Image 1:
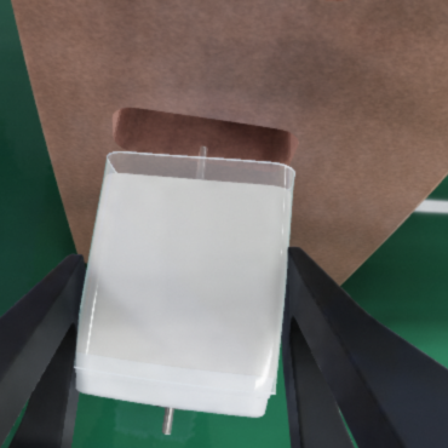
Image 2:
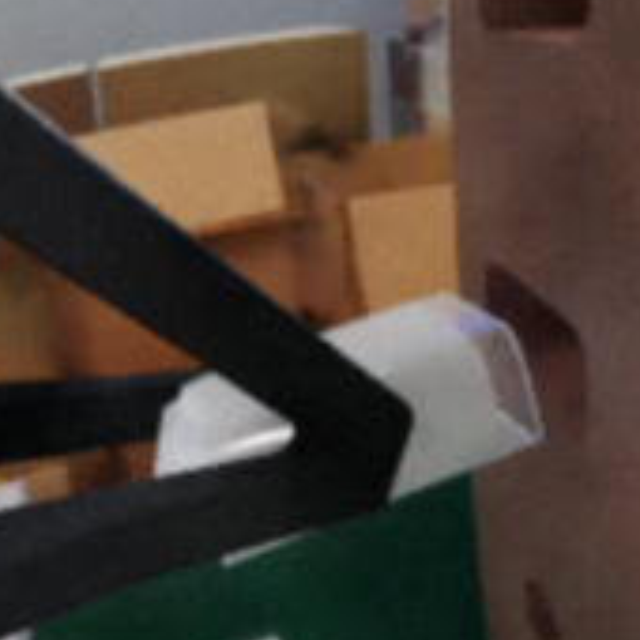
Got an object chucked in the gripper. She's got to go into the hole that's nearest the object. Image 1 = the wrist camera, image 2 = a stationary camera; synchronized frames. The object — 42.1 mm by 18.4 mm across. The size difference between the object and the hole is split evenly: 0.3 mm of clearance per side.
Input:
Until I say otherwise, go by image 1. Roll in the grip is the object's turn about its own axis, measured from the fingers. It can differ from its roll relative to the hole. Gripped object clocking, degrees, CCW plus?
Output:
+6.7°
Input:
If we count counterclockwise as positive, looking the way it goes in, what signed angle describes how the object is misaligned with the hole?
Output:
10.0°
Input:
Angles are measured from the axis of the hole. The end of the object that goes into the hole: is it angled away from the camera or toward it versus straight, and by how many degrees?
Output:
Toward the camera, 8.9°
